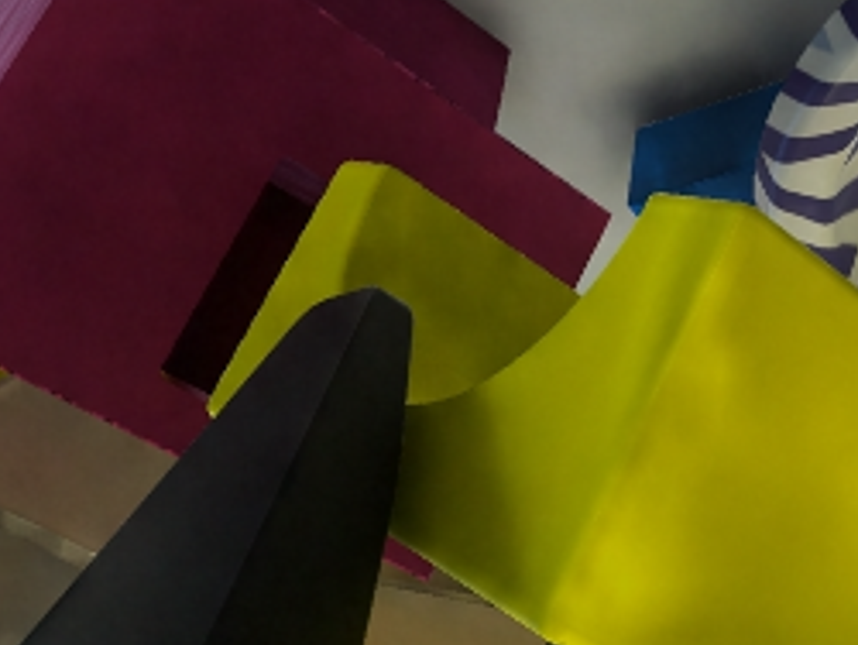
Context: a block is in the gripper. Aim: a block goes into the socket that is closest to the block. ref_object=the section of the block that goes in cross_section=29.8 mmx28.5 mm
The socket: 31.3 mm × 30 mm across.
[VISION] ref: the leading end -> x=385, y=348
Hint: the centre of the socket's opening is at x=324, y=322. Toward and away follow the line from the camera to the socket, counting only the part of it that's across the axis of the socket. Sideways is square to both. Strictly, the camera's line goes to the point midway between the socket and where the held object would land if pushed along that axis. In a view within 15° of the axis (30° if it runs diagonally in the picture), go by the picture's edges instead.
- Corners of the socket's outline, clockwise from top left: x=283, y=153, x=473, y=275, x=363, y=485, x=155, y=376
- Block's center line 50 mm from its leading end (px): x=710, y=471
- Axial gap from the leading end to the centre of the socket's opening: 26.9 mm
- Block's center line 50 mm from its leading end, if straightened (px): x=703, y=476
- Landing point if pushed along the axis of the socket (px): x=288, y=309
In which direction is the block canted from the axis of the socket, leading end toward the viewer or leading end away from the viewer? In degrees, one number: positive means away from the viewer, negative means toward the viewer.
0
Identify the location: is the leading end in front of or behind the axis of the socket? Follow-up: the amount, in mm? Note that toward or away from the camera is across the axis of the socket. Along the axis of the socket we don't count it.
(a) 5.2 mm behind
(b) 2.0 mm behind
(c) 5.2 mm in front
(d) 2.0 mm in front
c
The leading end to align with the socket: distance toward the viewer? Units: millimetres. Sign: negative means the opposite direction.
-5.2
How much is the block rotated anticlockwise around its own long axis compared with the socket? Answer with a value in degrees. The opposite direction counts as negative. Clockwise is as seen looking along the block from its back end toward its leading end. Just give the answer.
-1
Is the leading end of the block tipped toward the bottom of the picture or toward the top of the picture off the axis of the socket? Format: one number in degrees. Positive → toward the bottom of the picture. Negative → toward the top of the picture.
0
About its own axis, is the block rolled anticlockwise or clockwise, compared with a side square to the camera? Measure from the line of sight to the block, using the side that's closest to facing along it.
Clockwise
